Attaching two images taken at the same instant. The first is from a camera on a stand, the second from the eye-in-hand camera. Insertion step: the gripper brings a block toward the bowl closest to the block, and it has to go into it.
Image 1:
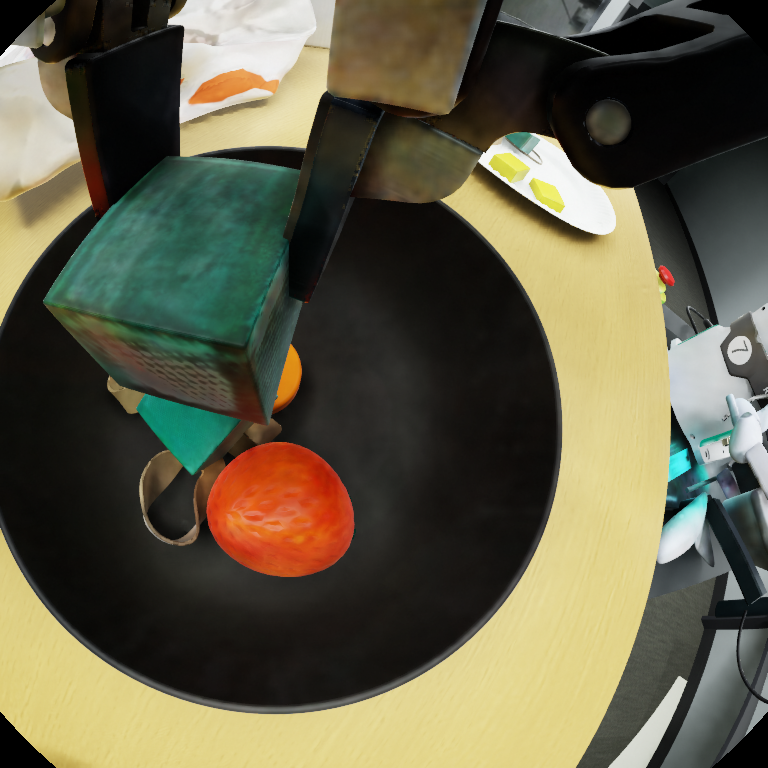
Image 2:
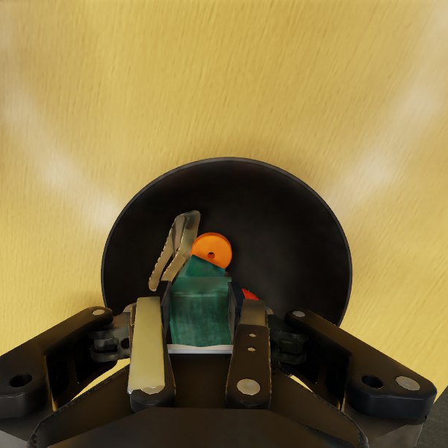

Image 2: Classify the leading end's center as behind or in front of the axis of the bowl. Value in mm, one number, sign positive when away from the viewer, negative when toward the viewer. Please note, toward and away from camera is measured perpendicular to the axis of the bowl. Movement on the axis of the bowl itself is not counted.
5.2
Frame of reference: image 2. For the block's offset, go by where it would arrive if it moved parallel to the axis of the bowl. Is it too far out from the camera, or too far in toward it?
Too far out from the camera, 5.2 mm.
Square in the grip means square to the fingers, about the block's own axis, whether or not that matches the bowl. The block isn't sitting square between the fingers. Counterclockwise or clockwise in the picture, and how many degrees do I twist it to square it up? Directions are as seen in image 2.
Clockwise, 5.0°
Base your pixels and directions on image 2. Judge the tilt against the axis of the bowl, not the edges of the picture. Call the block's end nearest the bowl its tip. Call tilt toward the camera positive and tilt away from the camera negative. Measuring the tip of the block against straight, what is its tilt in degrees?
-1.5°
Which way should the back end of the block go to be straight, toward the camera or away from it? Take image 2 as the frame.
Away from the camera, by 1.5°.
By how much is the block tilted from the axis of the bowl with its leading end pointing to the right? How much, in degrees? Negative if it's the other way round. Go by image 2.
3.3
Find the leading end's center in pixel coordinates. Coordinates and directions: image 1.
[216, 326]
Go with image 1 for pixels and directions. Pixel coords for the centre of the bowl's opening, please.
[270, 333]
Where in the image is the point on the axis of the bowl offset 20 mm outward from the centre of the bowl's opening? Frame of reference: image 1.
[271, 280]
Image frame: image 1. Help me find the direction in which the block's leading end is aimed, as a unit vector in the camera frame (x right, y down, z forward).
[-0.24, 0.41, 0.88]
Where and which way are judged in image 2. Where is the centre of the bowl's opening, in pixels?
[223, 293]
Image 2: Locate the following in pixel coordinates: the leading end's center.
[206, 303]
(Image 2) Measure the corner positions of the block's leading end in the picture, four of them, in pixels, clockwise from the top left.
[177, 276], [231, 275], [233, 328], [183, 328]
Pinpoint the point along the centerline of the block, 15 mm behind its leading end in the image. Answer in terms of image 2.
[203, 313]
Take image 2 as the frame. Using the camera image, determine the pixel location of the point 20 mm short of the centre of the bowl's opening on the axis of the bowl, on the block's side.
[223, 307]
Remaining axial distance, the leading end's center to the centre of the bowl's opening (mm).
4.9 mm
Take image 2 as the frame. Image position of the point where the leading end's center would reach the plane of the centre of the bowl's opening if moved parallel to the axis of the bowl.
[206, 300]
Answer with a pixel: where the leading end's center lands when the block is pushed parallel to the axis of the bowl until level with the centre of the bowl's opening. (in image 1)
[218, 337]
